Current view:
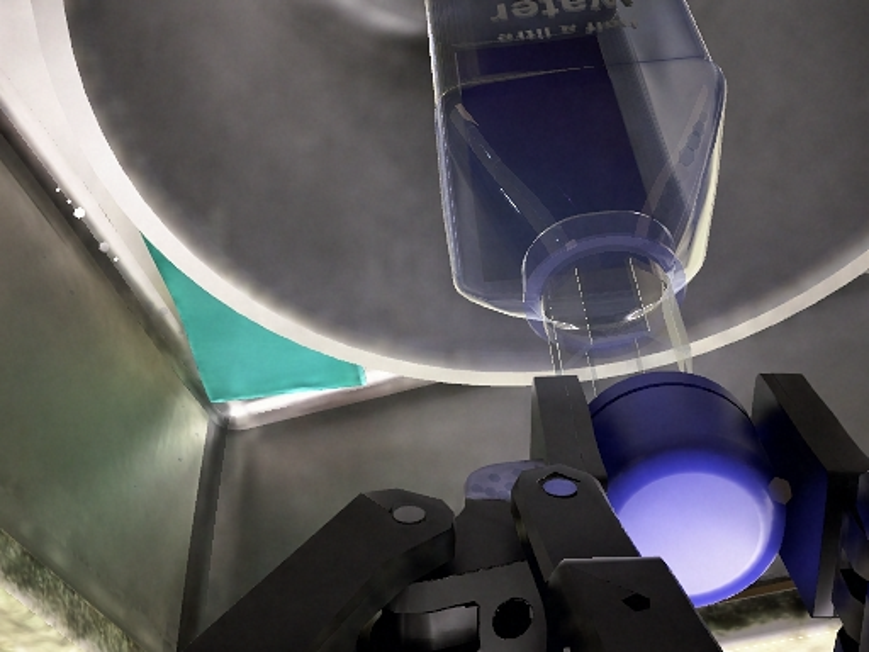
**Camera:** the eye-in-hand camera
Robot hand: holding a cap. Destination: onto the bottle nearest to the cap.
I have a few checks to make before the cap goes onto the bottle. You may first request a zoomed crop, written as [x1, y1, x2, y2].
[370, 162, 860, 652]
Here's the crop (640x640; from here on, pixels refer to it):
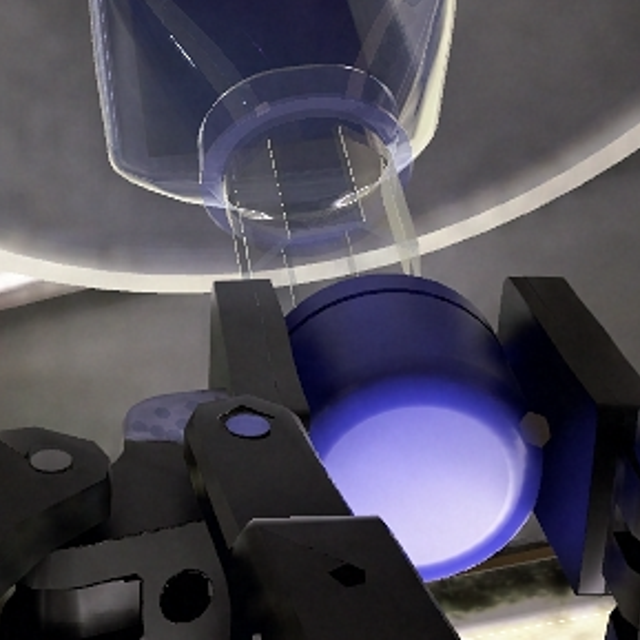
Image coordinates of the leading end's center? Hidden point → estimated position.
[378, 383]
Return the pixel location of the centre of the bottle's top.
[332, 284]
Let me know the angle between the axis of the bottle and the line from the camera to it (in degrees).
51 degrees
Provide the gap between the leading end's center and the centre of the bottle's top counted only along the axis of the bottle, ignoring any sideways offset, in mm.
19.0 mm
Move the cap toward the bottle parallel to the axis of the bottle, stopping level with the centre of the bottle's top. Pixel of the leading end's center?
[350, 272]
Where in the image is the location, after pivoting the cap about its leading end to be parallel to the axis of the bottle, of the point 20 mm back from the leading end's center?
[413, 520]
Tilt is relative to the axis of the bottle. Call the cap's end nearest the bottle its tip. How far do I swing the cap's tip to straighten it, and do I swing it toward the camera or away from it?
23°, toward the camera
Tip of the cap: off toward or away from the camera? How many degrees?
Away, 23°
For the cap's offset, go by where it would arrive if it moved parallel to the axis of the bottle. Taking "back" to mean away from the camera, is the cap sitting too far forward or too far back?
too far forward
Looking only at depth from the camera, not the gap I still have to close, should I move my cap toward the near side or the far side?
Toward the far side.
